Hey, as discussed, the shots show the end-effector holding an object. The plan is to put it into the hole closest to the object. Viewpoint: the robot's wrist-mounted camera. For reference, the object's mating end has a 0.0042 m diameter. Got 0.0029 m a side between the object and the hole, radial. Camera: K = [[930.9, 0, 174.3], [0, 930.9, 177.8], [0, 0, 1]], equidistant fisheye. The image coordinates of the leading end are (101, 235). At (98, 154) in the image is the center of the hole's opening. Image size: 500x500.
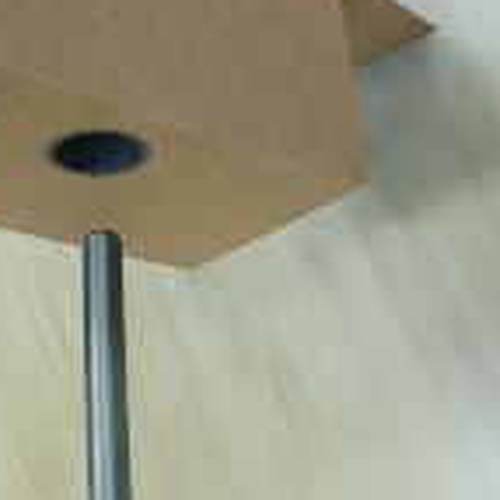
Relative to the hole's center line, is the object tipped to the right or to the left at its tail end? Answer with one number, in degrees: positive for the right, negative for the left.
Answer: +1

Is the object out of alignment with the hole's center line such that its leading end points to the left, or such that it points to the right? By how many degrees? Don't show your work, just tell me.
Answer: Left, 1°

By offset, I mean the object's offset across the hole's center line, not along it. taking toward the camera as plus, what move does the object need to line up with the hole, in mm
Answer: -3.2 mm

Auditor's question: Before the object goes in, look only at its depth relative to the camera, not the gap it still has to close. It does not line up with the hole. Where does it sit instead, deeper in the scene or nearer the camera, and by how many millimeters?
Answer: Nearer the camera, 3.2 mm

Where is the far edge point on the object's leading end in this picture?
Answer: (101, 242)

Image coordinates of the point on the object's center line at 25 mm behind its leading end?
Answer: (109, 471)

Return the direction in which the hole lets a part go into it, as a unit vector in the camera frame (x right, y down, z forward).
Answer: [-0.04, -0.90, 0.43]

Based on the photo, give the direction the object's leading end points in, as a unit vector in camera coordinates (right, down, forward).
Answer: [-0.05, -0.90, 0.44]

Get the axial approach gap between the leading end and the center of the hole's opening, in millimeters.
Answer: 11.3 mm

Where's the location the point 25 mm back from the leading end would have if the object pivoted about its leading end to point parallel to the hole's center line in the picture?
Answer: (106, 472)
